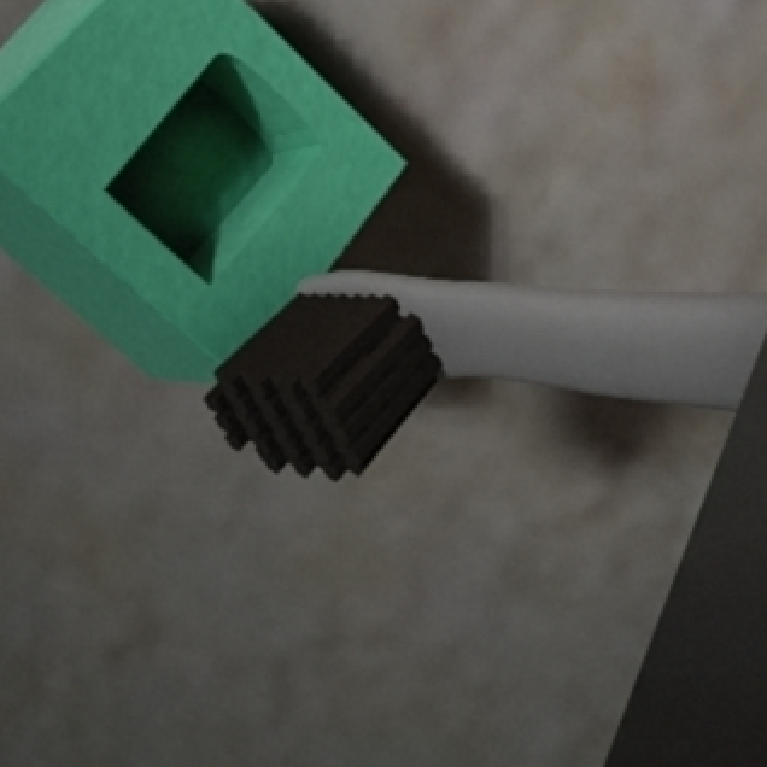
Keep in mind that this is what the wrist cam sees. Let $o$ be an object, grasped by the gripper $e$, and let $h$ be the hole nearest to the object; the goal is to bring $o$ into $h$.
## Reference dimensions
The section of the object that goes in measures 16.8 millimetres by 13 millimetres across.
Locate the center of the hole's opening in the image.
(220,163)
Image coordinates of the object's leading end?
(264,365)
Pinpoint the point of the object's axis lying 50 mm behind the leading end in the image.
(644,390)
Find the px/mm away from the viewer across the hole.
8.5
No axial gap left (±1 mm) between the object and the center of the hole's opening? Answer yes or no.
No
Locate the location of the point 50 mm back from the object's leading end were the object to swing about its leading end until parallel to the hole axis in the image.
(537,380)
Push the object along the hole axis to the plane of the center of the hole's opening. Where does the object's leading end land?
(224,363)
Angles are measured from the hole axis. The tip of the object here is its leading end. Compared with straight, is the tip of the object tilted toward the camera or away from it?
The tip is tilted 14° toward the camera.
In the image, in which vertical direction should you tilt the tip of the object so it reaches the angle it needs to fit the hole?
Down
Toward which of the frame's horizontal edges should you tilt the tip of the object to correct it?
Toward the bottom edge
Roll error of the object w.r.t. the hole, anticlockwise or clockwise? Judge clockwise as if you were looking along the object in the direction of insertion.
Clockwise
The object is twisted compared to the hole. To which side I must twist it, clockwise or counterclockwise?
Counterclockwise
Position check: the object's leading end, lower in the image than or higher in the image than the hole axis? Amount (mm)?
Lower, 22 mm
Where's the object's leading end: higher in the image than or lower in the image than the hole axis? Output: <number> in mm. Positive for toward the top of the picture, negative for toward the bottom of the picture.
-22
